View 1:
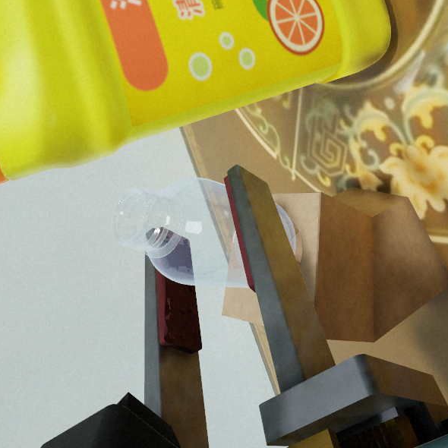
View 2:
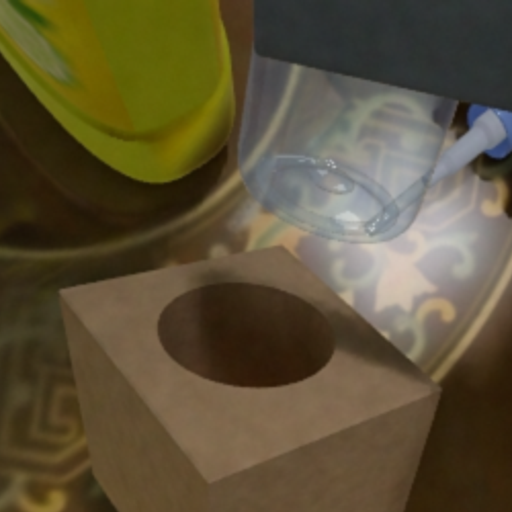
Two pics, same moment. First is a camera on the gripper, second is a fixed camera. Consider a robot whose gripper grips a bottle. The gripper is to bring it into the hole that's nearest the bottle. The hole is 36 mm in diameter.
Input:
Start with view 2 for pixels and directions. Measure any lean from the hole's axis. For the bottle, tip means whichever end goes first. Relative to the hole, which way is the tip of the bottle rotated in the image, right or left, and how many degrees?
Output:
Left, 7 degrees
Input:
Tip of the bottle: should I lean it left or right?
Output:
Right.
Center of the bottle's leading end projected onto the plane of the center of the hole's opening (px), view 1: (297, 252)
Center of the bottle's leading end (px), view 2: (326, 198)
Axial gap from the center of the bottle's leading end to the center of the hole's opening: 26.2 mm
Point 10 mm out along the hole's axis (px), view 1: (258, 245)
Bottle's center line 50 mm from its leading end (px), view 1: (182, 226)
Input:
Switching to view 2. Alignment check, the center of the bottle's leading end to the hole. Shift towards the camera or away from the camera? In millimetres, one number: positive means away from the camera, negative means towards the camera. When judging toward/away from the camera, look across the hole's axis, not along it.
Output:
-8.9
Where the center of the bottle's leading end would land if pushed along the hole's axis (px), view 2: (312, 315)
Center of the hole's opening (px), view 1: (271, 249)
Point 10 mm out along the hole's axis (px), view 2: (251, 288)
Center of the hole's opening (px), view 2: (249, 331)
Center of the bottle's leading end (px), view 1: (263, 242)
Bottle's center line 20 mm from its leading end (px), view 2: (354, 87)
